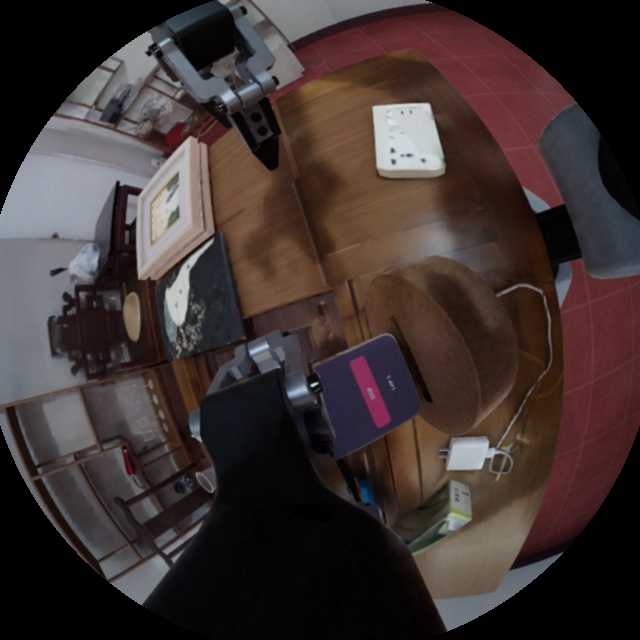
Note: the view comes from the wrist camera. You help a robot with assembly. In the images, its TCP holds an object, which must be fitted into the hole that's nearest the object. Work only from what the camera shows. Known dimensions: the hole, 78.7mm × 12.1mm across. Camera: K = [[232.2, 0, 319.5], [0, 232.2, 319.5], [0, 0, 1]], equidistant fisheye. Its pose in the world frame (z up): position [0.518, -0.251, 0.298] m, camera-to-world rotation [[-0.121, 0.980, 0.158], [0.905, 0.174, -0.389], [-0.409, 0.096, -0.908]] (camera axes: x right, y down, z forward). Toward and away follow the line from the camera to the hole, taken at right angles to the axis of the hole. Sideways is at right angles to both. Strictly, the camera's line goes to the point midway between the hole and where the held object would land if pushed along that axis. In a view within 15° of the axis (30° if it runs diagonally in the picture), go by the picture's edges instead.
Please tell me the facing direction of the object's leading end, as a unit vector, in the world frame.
[-0.44, 0.67, -0.60]

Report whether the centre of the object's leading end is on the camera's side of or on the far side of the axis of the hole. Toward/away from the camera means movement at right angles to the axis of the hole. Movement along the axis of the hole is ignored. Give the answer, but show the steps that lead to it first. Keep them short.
Leading end at [407, 370], hole at [412, 361]
Gap along the axis ≈ 3.1 mm
Pushed straight in, it lands at [410, 369]
Its miss has a component of 5.0 px away from the camera
Scale that way ≈ 0.49 px/mm
Offset = 5.0 / 0.49 = 10.2 mm
Answer: Far side

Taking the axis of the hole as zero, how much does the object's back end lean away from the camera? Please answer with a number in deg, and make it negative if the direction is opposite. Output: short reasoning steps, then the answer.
If it were straight, the object would be seen about 68° from end-on
It's seen about 64° from end-on
Its back end leans 68 - 64 = 4° towards the camera, so its leading end points away from the camera
Answer: -4

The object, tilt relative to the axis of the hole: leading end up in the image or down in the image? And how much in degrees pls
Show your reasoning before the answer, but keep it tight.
Leading end at [407, 370]
50 mm back along its center line: [355, 399]
If it were straight, that would be at [355, 401]
The difference has a component of 1.5 px up in the image
At about 1.27 px/mm, that's 1.5 / 1.27 = 1.2 mm
Its back end leans asin(1.2 / 50) = 1° that way, so its leading end points down in the image
Answer: Down, 1 degree

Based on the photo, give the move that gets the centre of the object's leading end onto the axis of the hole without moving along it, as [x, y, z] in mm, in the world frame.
[-8.8, -0.6, 7.3]

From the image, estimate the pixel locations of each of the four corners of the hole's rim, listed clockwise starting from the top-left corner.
[388, 318], [393, 315], [433, 403], [426, 401]

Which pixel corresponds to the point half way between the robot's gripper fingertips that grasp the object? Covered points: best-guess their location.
[316, 415]

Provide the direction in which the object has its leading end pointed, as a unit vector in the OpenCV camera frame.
[0.90, -0.37, 0.21]
